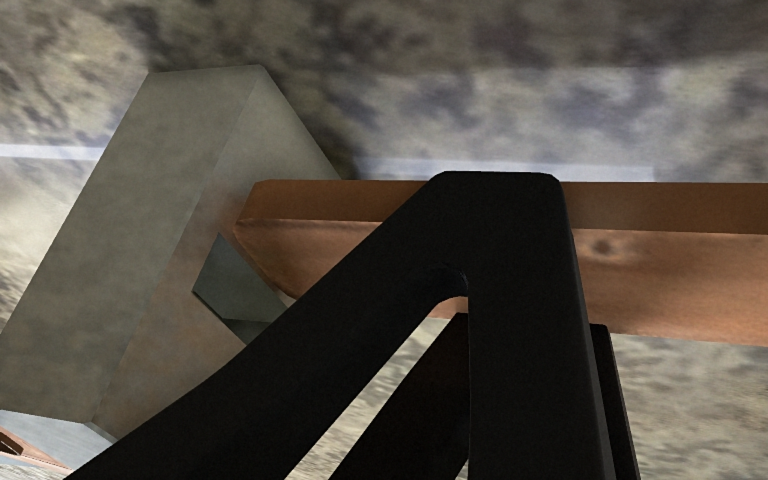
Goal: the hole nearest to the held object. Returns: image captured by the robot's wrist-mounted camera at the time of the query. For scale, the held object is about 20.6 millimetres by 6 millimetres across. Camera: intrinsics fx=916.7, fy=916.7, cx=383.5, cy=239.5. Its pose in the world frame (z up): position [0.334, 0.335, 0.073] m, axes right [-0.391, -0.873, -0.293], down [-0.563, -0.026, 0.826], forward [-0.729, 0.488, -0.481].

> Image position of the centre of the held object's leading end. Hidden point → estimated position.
(265, 245)
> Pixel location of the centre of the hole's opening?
(252, 310)
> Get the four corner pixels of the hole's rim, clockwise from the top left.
(218, 231), (303, 325), (282, 380), (190, 292)
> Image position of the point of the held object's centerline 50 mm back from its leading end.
(646, 264)
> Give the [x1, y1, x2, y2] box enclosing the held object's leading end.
[224, 187, 301, 299]
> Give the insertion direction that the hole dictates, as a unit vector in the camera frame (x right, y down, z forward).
[-0.87, -0.03, 0.49]
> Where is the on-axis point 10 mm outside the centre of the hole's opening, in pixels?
(316, 315)
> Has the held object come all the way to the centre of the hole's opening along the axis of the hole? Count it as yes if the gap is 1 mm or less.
yes
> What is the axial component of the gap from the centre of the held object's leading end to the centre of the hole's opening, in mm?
0 mm
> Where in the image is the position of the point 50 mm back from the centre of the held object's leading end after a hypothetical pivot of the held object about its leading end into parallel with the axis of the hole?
(645, 258)
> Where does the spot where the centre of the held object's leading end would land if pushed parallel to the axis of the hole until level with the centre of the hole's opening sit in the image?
(264, 245)
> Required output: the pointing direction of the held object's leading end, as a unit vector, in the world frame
[0.01, 1.00, -0.01]
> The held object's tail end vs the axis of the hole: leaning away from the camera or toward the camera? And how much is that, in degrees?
0 degrees
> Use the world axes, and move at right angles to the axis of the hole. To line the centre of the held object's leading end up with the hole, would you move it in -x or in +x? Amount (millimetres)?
-x, 3 mm
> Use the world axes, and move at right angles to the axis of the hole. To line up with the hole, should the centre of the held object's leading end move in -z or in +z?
+z
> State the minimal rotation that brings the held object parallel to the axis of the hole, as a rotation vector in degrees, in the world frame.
[0, 0, 1]
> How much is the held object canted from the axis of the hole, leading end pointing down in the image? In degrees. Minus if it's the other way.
-1
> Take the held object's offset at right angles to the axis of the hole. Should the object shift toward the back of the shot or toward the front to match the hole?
Toward the front
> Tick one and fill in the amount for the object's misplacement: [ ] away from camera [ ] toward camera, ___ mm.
Away from camera, 2 mm
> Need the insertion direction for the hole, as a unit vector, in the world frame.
[0.00, 1.00, 0.00]
